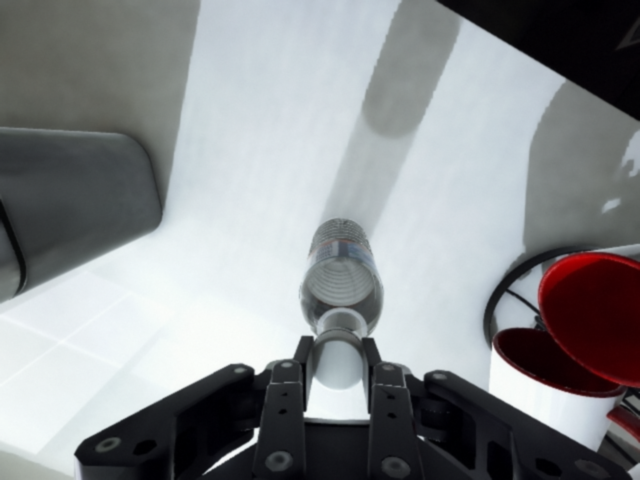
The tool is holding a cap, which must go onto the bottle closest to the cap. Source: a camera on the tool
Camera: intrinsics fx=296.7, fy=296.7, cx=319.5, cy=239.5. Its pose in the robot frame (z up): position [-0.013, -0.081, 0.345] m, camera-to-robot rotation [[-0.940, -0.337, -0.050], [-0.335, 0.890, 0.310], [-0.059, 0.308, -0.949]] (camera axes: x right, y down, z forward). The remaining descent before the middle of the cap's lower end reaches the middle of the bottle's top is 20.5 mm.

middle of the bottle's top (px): [341, 330]
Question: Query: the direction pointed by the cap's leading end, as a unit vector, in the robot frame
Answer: [-0.12, 0.24, -0.96]
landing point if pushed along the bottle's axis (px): [338, 331]
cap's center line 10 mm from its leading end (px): [337, 361]
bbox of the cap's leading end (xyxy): [311, 327, 364, 379]
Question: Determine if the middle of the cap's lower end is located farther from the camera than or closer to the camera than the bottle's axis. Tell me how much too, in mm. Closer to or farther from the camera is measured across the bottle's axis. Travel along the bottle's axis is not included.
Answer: 1 mm farther
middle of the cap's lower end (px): [337, 353]
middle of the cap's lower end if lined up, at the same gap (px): [342, 352]
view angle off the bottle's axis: 34.9 degrees
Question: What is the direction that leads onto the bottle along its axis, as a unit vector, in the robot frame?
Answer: [0.00, 0.00, -1.00]
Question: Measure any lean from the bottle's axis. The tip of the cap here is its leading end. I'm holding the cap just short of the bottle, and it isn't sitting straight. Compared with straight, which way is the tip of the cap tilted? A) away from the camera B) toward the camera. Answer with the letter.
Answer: A
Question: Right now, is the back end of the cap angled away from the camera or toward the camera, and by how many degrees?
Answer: Toward the camera, 15.3 degrees
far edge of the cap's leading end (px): [338, 379]
